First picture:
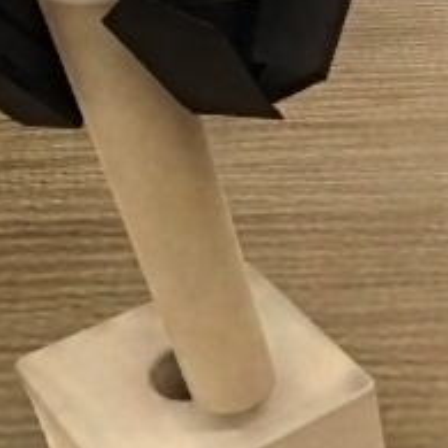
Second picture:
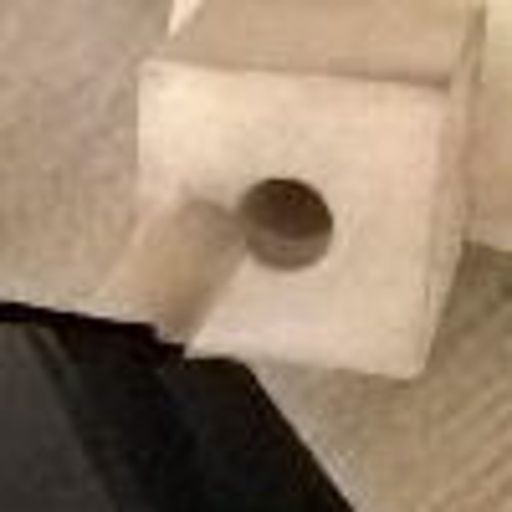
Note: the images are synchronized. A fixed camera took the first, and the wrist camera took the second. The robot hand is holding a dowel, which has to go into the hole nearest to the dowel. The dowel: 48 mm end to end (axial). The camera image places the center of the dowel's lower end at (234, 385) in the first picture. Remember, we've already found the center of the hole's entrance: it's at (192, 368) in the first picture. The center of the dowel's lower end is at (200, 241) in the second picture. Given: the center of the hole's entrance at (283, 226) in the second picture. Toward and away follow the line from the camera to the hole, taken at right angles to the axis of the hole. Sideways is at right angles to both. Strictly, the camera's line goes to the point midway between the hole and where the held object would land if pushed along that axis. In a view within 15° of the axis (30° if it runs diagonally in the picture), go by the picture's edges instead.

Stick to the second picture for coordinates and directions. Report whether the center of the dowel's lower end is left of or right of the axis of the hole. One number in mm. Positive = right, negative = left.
-6.0

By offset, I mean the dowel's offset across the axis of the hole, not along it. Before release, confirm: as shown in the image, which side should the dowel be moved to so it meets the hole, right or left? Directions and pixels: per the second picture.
Right

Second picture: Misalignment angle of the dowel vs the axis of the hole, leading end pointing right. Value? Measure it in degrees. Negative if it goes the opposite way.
+0.9

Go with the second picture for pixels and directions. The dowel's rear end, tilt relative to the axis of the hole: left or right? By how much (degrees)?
left, 0.9°

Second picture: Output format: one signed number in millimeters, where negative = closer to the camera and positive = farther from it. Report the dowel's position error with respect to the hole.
4.9
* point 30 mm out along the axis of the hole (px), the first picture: (115, 145)
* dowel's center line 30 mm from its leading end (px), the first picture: (158, 159)
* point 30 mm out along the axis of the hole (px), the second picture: (198, 375)
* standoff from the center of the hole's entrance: 2.2 mm
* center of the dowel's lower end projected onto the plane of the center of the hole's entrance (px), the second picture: (206, 231)
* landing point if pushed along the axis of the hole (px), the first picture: (238, 398)
